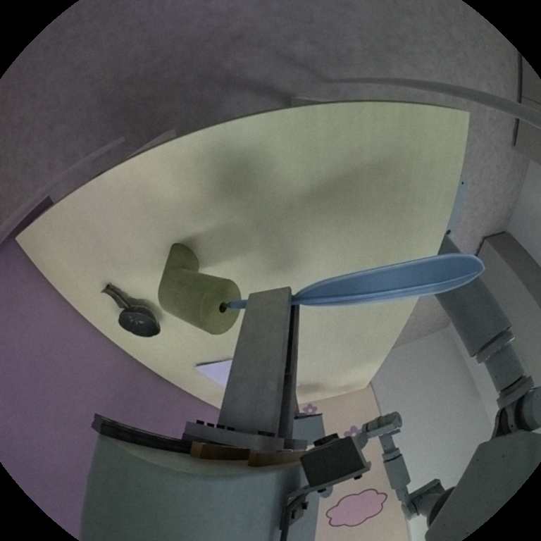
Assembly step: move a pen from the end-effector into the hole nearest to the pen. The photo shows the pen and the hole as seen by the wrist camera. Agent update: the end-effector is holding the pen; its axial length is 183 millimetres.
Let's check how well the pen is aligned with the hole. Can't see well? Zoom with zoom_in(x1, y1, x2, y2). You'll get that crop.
zoom_in(160, 250, 260, 350)
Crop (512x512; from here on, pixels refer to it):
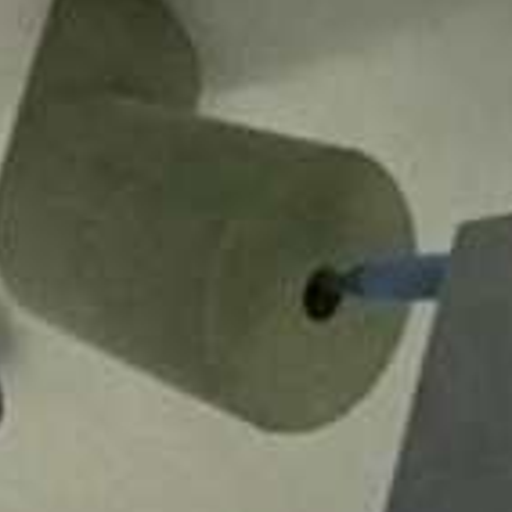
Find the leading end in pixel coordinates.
(323, 285)
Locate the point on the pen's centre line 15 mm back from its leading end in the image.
(403, 278)
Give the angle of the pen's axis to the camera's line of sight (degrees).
51 degrees
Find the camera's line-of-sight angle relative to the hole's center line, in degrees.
48 degrees
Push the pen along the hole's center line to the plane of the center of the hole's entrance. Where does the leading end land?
(317, 283)
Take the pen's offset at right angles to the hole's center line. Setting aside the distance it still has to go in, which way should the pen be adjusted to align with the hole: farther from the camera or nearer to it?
Farther
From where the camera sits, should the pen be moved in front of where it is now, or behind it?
behind
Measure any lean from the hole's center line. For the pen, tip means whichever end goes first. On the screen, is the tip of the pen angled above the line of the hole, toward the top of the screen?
No
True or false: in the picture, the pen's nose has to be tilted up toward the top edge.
True
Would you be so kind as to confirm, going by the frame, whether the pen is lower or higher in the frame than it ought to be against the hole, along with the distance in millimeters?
Higher, 1.4 mm
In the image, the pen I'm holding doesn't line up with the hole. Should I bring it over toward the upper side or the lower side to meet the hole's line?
lower
